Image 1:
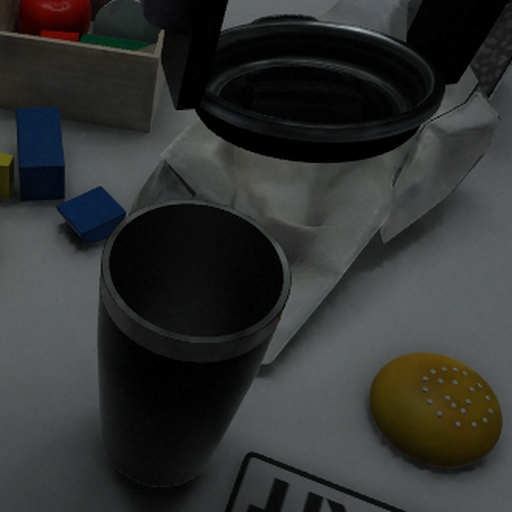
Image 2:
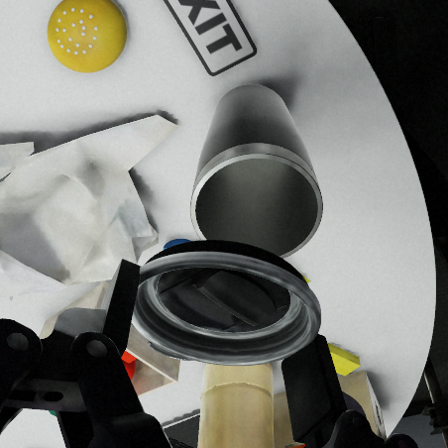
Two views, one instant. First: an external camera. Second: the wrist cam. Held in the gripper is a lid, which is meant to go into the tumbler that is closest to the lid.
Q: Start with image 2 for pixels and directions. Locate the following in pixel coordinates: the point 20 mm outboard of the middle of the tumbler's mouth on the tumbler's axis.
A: (258, 236)
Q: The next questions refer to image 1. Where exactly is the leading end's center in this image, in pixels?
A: (302, 107)
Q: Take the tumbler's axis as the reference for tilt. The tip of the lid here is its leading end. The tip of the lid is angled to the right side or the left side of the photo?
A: It is angled to the right side.
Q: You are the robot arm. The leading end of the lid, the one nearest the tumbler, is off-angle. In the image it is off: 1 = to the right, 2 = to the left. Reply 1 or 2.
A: 1
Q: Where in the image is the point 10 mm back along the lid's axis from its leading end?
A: (309, 74)
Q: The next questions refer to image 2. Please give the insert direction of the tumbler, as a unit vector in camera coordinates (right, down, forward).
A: [0.05, -0.55, 0.83]
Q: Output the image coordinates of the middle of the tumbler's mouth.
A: (256, 213)
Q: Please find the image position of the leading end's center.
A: (223, 296)
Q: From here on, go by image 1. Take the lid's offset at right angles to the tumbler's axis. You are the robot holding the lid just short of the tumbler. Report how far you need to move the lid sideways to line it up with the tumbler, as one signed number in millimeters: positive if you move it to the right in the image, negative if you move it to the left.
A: -20.0 mm
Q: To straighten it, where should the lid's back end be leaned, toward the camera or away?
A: It should be leaned toward the camera.
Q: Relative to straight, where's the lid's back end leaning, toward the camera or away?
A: It's leaning away from the camera.
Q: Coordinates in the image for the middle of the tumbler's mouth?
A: (195, 265)
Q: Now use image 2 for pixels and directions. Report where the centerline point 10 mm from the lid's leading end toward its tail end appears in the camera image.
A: (220, 319)
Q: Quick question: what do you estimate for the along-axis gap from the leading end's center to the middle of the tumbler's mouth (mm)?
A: 74.6 mm
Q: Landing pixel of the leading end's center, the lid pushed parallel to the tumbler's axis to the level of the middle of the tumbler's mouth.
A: (228, 190)
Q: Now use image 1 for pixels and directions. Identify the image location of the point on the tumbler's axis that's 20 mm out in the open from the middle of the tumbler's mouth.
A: (203, 229)
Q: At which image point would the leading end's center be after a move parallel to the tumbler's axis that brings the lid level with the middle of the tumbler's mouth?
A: (250, 271)
